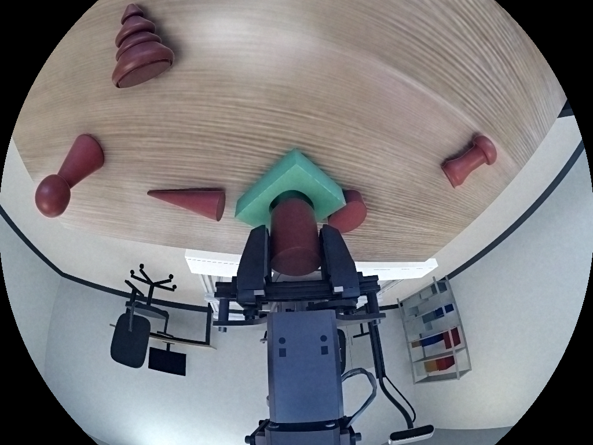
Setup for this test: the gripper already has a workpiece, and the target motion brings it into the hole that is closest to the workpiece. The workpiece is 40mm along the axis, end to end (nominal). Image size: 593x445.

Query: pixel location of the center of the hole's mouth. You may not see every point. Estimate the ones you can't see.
[292, 210]
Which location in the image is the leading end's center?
[293, 216]
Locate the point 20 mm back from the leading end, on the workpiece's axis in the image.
[295, 238]
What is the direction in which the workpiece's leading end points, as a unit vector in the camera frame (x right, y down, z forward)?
[-0.08, -0.78, 0.62]
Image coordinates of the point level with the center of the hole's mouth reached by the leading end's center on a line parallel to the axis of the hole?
[293, 210]
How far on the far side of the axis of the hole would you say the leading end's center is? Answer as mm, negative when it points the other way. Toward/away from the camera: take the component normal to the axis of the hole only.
0.2
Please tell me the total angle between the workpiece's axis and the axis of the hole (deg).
1
